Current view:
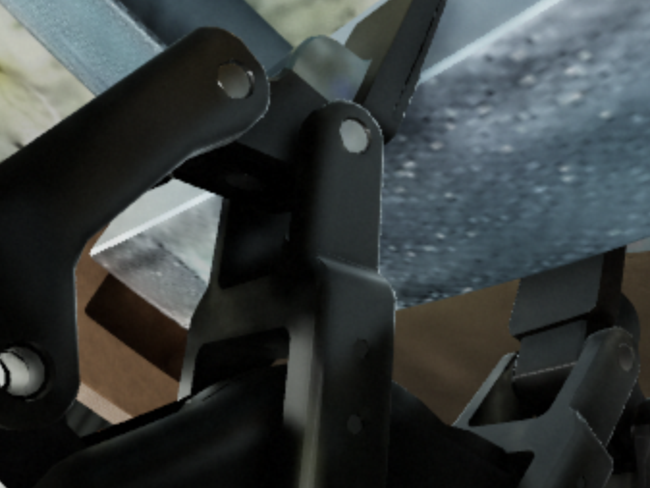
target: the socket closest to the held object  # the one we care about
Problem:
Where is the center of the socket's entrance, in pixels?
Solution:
[171, 301]
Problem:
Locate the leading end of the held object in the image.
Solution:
[185, 248]
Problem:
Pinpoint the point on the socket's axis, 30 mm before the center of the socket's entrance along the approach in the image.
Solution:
[213, 298]
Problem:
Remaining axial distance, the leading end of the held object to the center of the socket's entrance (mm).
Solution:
25.5 mm
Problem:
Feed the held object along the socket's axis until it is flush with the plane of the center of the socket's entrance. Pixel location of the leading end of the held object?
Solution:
[152, 254]
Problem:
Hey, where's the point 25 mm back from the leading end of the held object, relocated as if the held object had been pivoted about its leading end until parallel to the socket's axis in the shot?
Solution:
[223, 241]
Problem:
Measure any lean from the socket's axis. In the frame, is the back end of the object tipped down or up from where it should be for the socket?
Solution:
up
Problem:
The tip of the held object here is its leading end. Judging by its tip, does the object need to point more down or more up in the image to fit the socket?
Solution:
up
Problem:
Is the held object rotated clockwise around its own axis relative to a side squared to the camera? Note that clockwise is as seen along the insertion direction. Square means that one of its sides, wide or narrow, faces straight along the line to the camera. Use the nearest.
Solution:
no
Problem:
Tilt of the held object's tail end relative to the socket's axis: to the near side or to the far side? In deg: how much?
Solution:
near side, 3°
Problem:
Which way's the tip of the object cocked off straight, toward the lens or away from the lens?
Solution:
Away
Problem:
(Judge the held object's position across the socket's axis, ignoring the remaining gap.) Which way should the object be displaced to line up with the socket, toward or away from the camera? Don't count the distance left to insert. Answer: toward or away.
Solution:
away
